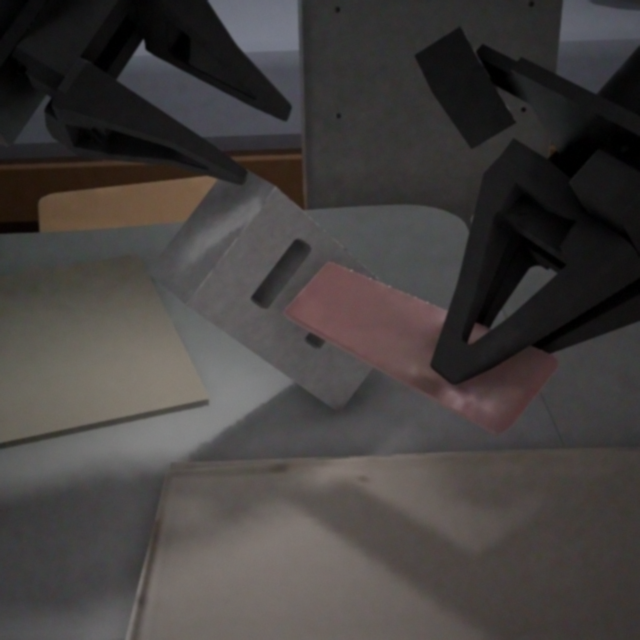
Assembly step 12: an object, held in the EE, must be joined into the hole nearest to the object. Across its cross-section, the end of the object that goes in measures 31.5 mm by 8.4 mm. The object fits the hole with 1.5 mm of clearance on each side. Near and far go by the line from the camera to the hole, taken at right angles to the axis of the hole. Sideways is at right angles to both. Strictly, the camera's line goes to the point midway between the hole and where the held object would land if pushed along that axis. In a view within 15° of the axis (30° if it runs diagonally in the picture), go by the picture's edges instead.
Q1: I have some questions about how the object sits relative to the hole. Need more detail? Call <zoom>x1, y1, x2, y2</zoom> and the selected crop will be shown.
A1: <zoom>200, 150, 510, 460</zoom>
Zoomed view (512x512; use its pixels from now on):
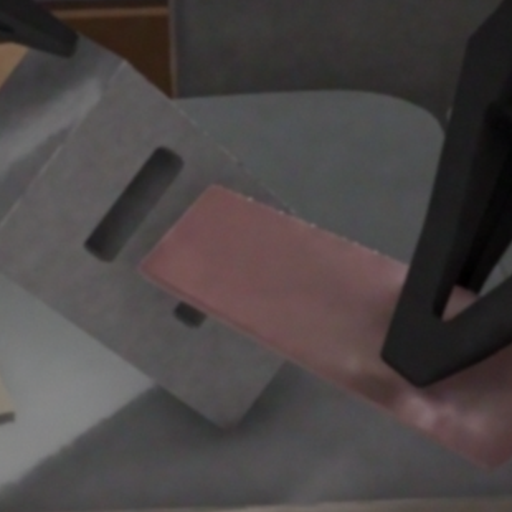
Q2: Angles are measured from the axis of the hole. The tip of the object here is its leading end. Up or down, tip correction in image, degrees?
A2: Up 7°
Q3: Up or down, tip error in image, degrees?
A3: Down 7°
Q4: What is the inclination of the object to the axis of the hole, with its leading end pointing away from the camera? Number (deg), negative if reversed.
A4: -8
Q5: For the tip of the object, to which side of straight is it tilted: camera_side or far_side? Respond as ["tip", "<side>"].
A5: ["tip", "camera_side"]
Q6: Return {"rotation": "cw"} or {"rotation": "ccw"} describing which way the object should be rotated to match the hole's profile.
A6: {"rotation": "ccw"}
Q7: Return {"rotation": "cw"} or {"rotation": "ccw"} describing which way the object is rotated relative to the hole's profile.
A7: {"rotation": "cw"}
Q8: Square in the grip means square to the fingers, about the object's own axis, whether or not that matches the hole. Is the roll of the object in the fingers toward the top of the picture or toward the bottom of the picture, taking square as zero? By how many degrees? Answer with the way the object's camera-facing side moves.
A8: Up, 12°
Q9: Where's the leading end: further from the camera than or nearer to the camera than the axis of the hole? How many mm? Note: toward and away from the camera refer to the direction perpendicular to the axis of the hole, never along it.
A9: Nearer, 0.7 mm
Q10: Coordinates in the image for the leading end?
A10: (175, 229)
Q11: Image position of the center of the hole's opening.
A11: (134, 204)
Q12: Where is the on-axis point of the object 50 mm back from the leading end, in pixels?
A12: (321, 300)
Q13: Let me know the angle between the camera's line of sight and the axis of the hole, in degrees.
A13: 39°
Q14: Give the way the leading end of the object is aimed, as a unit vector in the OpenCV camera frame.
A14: [-0.69, -0.35, 0.63]
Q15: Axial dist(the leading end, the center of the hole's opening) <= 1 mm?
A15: No
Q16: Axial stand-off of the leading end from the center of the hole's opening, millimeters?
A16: 20.0 mm
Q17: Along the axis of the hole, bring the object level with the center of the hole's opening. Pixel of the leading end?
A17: (134, 201)
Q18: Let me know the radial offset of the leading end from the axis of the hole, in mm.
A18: 0.9 mm
